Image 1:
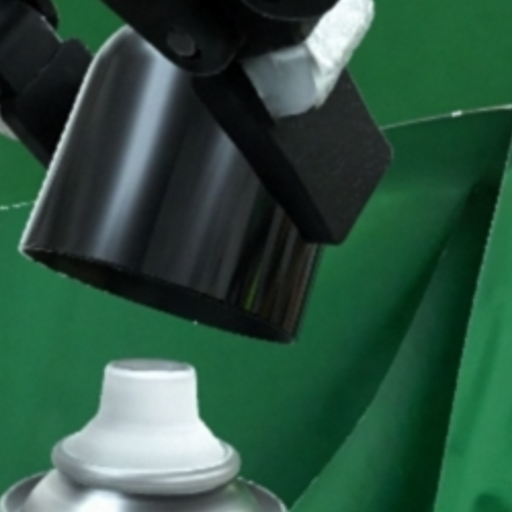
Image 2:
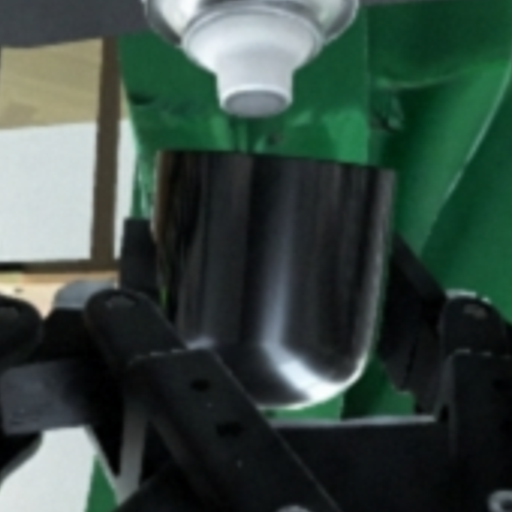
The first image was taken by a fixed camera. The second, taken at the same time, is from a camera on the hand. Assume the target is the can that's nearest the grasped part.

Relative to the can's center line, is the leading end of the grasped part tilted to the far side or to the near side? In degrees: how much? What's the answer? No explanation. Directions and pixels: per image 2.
near side, 17 degrees

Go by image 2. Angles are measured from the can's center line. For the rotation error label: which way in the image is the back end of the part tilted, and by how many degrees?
Left, 7°

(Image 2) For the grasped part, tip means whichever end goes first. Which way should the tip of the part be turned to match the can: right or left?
Left

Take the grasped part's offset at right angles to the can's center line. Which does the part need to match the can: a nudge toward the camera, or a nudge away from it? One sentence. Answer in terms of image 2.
It needs a nudge toward the camera.

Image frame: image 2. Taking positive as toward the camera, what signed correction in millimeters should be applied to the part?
+7 mm
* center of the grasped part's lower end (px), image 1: (157, 298)
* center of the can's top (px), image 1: (150, 364)
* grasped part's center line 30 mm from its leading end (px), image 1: (207, 148)
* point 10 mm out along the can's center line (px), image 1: (153, 306)
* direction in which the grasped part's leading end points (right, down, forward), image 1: [-0.32, 0.93, -0.17]
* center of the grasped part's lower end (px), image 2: (277, 162)
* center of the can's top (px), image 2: (255, 104)
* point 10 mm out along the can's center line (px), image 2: (256, 147)
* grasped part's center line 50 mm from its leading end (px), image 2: (253, 385)
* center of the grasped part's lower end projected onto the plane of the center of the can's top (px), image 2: (275, 116)
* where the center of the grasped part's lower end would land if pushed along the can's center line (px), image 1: (154, 357)
